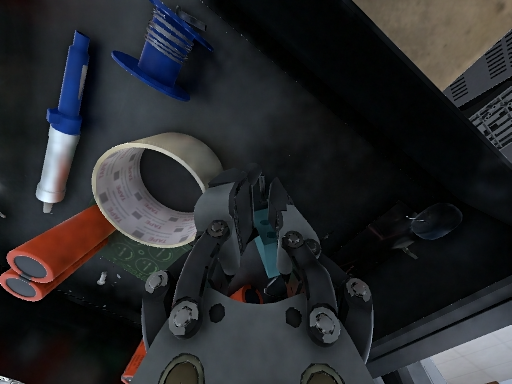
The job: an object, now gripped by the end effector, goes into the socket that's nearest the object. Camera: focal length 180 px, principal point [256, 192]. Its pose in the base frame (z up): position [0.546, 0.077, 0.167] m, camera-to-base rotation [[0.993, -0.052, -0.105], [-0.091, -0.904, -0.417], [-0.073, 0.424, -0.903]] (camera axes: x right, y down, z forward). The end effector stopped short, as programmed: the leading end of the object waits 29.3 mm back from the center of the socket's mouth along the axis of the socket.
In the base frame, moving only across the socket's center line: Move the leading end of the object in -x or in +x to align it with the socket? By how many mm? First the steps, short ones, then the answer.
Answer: Move right ≈ 2.3 mm, along [1.00, 0.04, -0.08]
Move away from the camera ≈ -0.6 mm, along [-0.08, 0.00, -1.00]
x: 2.3 × 1.0 + -0.6 × -0.08 = 2.3 mm
Answer: 2.3 mm +x

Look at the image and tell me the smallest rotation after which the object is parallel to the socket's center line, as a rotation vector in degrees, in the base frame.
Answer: [4, 0, 1]

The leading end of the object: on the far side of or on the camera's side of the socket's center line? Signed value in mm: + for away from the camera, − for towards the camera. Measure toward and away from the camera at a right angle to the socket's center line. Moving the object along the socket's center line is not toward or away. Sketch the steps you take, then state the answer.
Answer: Leading end at [264, 202], socket at [271, 234]
Gap along the axis ≈ 29.3 mm
Pushed straight in, it lands at [268, 234]
Its miss has a component of 0.5 px away from the camera
Scale that way ≈ 0.79 px/mm
Offset = 0.5 / 0.79 = 0.6 mm
Answer: 0.6

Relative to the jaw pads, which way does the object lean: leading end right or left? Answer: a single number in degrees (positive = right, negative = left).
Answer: 6

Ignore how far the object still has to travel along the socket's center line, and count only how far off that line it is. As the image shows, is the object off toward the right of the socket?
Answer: No

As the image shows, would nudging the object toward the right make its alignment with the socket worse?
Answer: No

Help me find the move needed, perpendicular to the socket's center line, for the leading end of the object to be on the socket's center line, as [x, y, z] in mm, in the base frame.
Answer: [2.3, 0.1, 0.4]

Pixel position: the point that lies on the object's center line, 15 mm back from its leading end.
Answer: [262, 183]

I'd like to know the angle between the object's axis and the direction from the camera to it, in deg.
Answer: 66

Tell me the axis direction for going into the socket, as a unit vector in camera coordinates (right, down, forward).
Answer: [0.14, 0.90, 0.41]

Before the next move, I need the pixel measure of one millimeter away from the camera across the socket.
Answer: 0.8

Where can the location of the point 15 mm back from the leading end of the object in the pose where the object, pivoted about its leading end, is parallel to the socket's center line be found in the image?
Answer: [262, 184]
